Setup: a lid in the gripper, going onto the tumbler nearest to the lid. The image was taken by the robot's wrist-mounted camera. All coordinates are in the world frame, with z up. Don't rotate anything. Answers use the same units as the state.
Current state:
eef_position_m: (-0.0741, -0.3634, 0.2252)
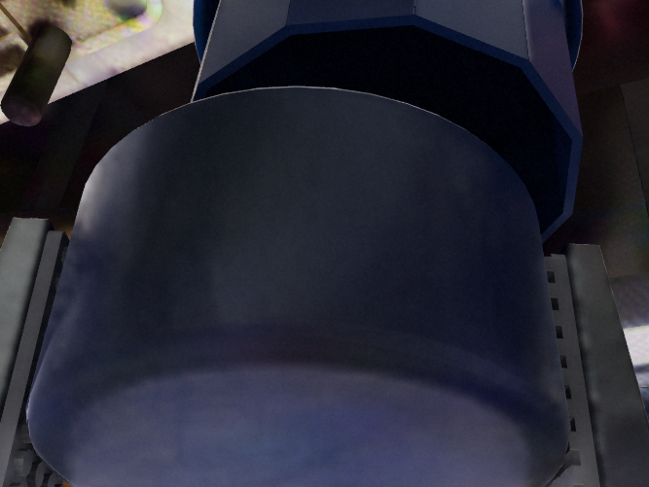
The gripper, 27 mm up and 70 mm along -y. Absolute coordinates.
(-0.0741, -0.4334, 0.2522)
